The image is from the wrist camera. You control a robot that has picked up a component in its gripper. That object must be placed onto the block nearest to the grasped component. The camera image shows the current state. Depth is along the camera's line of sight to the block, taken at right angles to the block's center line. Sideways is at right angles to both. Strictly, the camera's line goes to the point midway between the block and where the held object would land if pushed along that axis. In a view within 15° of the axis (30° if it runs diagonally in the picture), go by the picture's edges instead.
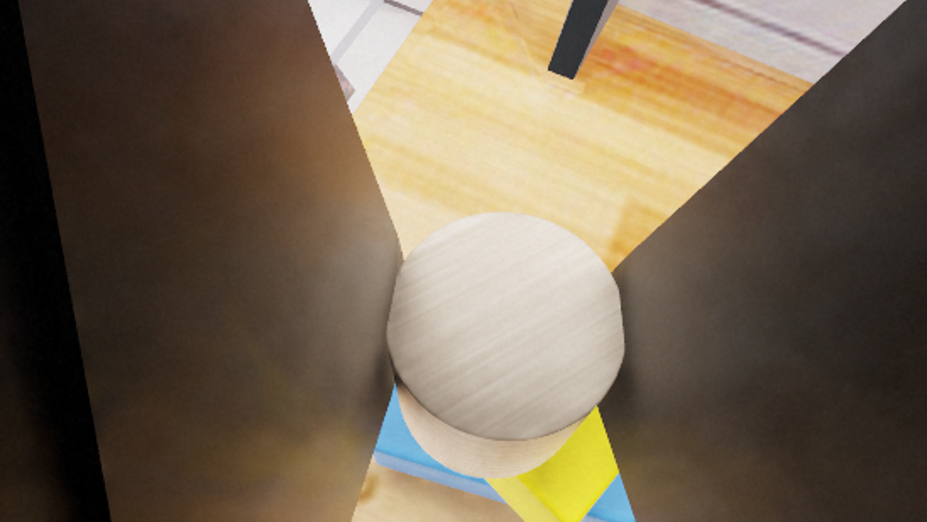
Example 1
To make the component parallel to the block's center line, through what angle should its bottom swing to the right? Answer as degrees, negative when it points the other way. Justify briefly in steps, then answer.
Bottom at (491,380)
20 mm back along its center line: (501,338)
If it were straight, that would be at (505,343)
The difference has a component of 5.3 px to the left
At about 7.27 px/mm, that's 5.3 / 7.27 = 0.7 mm
Its upper end leans asin(0.7 / 20) = 2° that way, so its bottom points to the right
Answer: -2
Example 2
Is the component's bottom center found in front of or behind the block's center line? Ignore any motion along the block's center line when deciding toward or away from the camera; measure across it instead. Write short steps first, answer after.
Bottom at (491,380), block at (558,389)
Gap along the axis ≈ 5.9 mm
Pushed straight on, it lands at (487,388)
Its miss has a component of 37.2 px toward the viewer
Scale that way ≈ 5.63 px/mm
Offset = 37.2 / 5.63 = 6.6 mm
Answer: In front
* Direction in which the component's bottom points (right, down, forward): [-0.08, 0.51, 0.86]
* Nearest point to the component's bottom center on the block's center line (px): (565,380)
